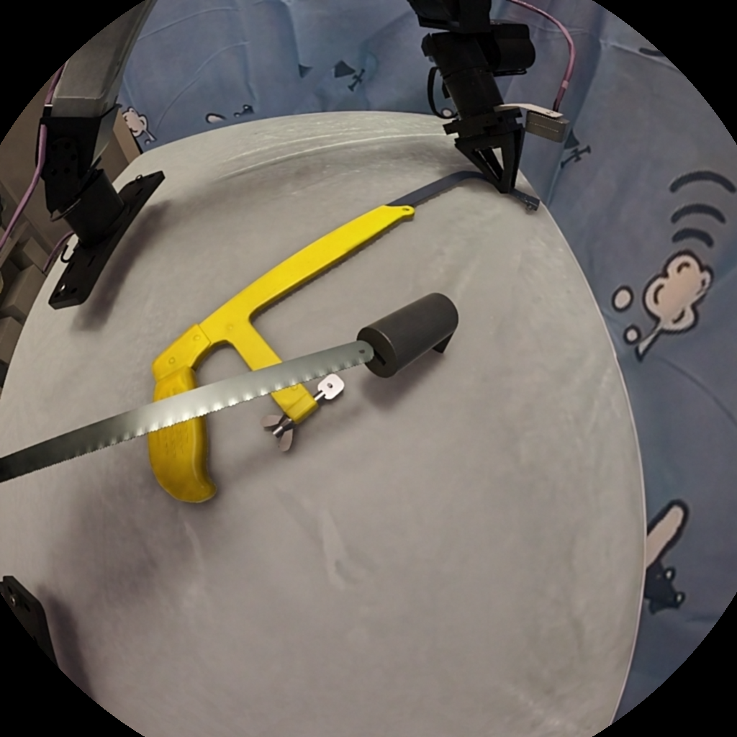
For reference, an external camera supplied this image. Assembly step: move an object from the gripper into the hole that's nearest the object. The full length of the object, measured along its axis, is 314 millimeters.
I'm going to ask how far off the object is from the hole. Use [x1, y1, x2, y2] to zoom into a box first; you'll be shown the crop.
[310, 320, 430, 440]
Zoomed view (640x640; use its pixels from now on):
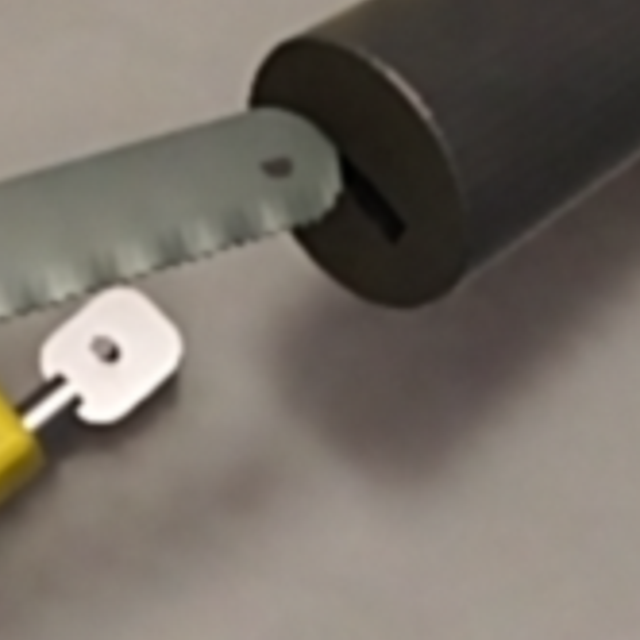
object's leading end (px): [334, 150]
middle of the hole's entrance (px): [350, 177]
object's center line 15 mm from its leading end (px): [181, 195]
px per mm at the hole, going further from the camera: 6.3
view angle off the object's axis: 60.5°
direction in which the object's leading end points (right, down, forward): [0.84, -0.28, 0.46]
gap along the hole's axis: 5.4 mm
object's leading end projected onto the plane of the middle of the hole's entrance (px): [376, 124]
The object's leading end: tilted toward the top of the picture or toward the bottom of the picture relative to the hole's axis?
down
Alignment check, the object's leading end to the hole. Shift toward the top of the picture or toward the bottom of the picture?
down
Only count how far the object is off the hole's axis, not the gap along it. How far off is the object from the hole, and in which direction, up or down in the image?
2.8 mm up
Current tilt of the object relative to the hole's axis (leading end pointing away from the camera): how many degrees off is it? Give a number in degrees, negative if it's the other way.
-5.3
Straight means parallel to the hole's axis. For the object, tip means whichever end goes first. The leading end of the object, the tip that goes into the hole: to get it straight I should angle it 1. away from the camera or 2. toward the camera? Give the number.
1
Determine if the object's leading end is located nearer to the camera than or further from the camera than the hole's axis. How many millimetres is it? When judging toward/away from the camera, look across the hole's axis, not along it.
7.6 mm nearer
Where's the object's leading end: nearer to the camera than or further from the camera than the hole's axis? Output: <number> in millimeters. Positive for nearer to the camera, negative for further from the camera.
7.6
